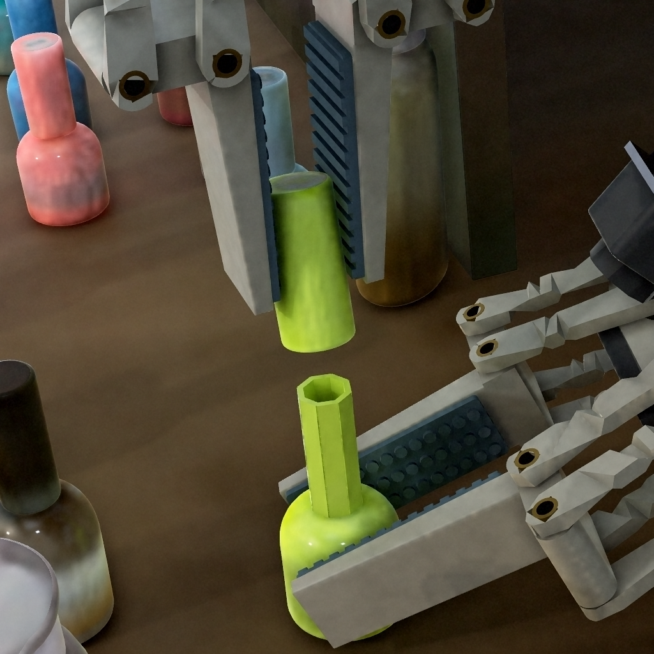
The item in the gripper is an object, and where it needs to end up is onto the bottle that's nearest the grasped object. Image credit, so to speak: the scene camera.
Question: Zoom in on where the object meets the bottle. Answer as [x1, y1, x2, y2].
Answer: [110, 140, 500, 530]
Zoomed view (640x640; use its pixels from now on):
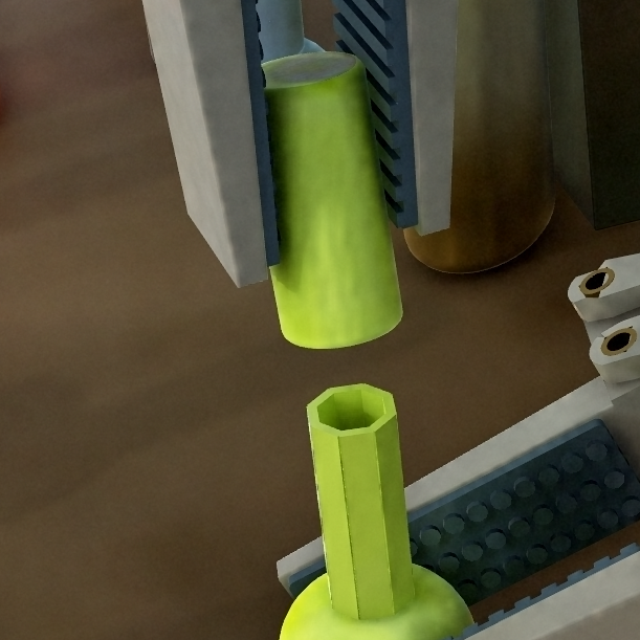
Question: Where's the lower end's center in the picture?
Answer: (343, 326)
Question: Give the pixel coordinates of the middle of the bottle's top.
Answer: (351, 409)
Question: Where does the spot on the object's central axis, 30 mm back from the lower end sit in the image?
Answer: (307, 117)
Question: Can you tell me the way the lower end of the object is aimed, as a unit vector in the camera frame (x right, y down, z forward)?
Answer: [0.16, 0.92, 0.36]
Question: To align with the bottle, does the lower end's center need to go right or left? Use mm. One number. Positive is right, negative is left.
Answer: -0.2
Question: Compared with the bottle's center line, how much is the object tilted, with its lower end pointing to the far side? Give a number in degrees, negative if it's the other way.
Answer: -12
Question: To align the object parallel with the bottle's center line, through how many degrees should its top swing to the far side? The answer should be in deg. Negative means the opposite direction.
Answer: -12
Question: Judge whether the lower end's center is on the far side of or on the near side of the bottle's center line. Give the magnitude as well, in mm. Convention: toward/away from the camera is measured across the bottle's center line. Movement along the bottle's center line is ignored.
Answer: Far side, 0.6 mm
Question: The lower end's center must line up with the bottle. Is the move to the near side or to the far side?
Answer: Near side
